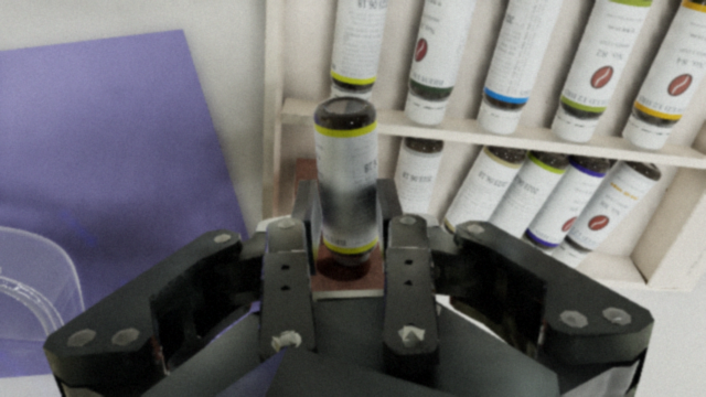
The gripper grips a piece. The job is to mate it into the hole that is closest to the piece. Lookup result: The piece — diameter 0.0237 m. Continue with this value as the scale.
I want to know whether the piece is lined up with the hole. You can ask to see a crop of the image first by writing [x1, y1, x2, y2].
[210, 50, 490, 330]
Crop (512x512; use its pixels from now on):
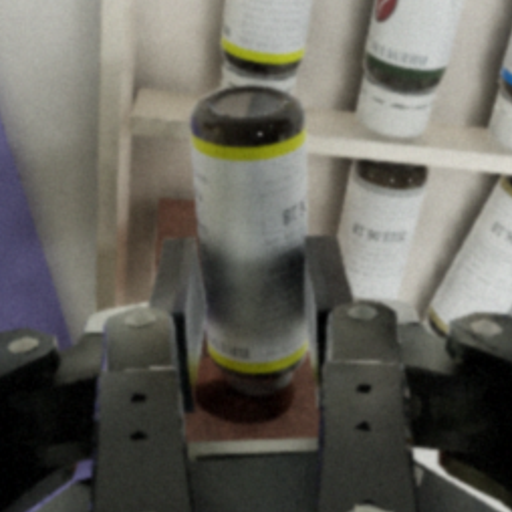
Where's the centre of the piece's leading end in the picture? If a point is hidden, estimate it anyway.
(259, 373)
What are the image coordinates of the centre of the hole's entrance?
(241, 386)
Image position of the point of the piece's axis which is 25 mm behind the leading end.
(255, 286)
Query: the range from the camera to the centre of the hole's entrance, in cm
22.1 cm
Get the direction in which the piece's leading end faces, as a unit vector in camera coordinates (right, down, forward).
[0.03, 0.85, 0.53]
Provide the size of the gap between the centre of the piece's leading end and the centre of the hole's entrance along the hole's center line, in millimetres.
6.0
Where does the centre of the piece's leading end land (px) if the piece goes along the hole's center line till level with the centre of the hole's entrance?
(255, 392)
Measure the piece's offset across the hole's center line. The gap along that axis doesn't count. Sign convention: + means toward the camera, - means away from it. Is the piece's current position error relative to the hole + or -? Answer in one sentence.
The error is +.
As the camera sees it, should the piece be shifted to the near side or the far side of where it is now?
the far side
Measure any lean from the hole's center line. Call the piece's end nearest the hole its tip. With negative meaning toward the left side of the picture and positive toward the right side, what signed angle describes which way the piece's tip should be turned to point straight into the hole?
-10°
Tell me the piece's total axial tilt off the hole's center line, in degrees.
10
